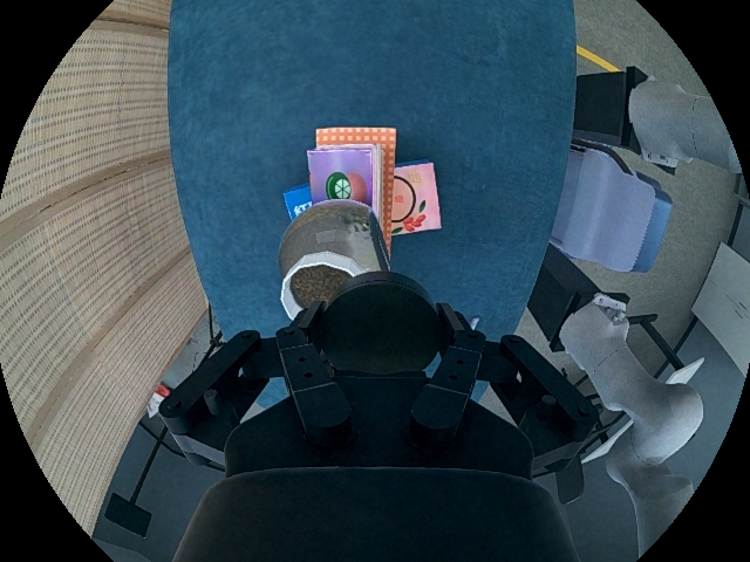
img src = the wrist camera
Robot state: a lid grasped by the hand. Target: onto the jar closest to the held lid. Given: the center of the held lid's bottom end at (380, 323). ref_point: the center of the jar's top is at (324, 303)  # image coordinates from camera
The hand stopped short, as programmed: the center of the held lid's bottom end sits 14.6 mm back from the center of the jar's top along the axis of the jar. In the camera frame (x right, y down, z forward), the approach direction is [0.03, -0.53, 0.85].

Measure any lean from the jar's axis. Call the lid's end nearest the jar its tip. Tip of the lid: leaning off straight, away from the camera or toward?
Away

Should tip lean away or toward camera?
toward

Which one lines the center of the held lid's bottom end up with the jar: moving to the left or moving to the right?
left

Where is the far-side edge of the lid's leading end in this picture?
(370, 364)

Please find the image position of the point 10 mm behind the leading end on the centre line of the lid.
(380, 333)

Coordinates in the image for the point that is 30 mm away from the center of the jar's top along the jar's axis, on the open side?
(314, 337)

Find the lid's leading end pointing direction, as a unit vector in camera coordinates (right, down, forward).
[0.03, -0.40, 0.92]

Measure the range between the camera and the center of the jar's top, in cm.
16.5 cm

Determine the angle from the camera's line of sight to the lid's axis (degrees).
33

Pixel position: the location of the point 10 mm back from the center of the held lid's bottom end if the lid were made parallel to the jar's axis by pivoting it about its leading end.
(380, 335)

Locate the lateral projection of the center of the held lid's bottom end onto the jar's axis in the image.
(320, 318)

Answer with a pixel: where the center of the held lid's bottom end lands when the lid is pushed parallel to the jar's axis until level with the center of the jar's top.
(381, 307)

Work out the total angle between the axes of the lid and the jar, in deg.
9

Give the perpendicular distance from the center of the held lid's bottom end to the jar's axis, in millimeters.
35.0
